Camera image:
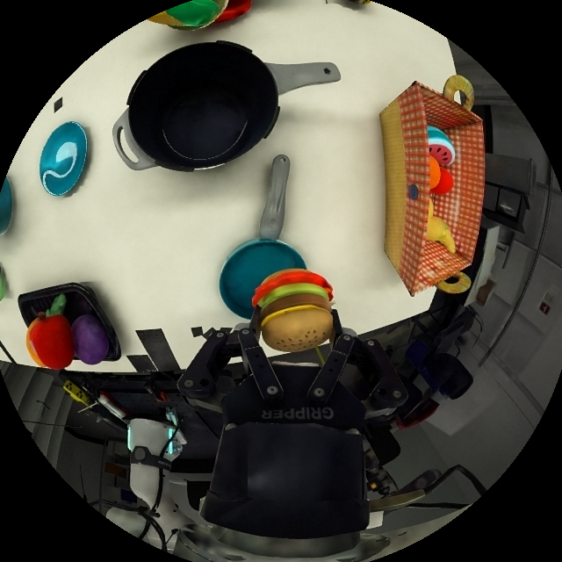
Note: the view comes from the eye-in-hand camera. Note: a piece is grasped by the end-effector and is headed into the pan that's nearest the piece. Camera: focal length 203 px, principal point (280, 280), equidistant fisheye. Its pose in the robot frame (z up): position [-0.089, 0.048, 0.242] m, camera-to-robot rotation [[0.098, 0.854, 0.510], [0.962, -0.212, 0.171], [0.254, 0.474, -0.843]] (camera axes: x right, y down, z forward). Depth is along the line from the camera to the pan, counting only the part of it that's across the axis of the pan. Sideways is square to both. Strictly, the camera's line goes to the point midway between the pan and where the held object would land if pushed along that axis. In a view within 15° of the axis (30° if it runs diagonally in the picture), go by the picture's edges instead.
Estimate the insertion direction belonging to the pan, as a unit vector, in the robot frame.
[0.00, 0.00, -1.00]
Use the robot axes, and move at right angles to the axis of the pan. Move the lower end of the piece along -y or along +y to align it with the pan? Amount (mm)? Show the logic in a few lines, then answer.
Move right ≈ -23.8 mm, along [-0.26, 0.97, 0.00]
Move to the far side ≈ 15.7 mm, along [0.97, 0.26, 0.00]
y: -23.8 × 0.97 + 15.7 × 0.26 = -19.0 mm
Answer: -y, 19.0 mm
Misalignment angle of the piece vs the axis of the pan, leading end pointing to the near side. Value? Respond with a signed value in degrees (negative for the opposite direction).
21
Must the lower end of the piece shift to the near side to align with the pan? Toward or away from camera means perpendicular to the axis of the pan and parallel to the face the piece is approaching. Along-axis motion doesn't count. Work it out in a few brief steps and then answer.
Leading end at (289, 286), pan at (265, 285)
Gap along the axis ≈ 47.2 mm
Pushed straight in, it lands at (277, 266)
Its miss has a component of 11.0 px to the near side
Scale that way ≈ 0.7 px/mm
Offset = 11.0 / 0.7 = 15.7 mm
Answer: no
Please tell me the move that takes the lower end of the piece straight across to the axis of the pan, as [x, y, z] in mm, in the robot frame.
[21.4, -18.9, 0.0]
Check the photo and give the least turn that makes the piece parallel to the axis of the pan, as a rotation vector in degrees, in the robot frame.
[-8, -24, 0]
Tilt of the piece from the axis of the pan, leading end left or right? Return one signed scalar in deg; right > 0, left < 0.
14
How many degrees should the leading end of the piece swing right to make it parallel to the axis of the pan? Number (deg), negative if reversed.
-14
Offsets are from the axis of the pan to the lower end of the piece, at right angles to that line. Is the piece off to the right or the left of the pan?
It's off to the right.
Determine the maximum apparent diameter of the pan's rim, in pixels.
87 px
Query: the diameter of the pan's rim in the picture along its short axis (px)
75 px
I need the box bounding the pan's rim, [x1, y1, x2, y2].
[220, 242, 306, 319]
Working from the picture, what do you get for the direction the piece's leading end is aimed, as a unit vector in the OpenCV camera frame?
[-0.14, -0.80, 0.59]
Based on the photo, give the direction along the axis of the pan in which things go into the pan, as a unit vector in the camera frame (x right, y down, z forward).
[-0.25, -0.47, 0.84]
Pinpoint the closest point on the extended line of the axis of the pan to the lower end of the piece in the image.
(273, 306)
